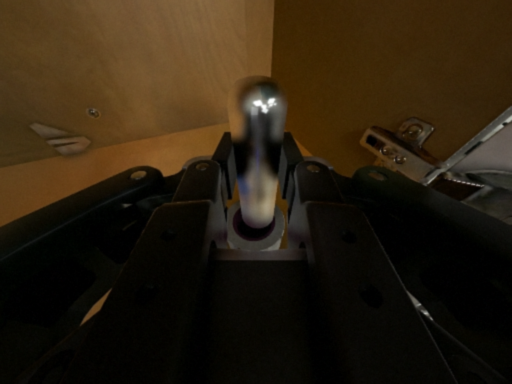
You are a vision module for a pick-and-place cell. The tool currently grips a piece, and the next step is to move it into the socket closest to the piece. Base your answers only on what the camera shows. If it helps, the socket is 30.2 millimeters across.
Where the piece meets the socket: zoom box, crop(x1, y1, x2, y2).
crop(200, 80, 380, 260)
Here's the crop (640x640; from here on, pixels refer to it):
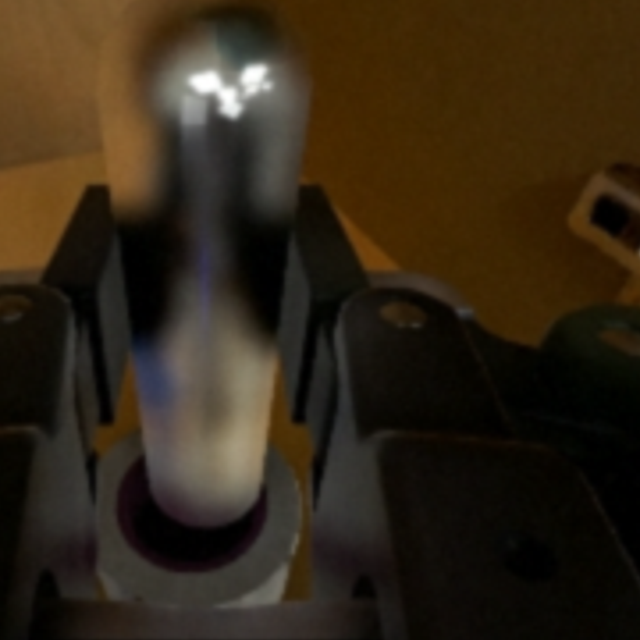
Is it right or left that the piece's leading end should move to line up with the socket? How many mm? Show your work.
Bottom at (205, 481), socket at (191, 499)
Gap along the axis ≈ 1.1 mm
Pushed straight in, it lands at (205, 484)
Its miss has a component of 14.3 px right
Scale that way ≈ 4.27 px/mm
Offset = 14.3 / 4.27 = 3.3 mm
So: left, 3.3 mm
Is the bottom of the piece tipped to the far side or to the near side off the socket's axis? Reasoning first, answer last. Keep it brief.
If it were straight, the piece would be seen about 31° from end-on
It's seen about 34° from end-on
Its tail end leans 34 - 31 = 3° to the far side, so its bottom points to the near side
So: near side
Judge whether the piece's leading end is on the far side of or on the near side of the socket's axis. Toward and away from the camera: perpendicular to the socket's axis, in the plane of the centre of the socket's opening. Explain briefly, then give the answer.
Bottom at (205, 481), socket at (191, 499)
Gap along the axis ≈ 1.1 mm
Pushed straight in, it lands at (205, 484)
Its miss has a component of 14.7 px to the far side
Scale that way ≈ 3.76 px/mm
Offset = 14.7 / 3.76 = 3.9 mm
So: far side
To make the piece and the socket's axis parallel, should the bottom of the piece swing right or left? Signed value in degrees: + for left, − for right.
0
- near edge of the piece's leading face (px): (207, 530)
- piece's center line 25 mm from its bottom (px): (205, 410)
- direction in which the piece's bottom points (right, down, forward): [0.01, 0.69, 0.73]
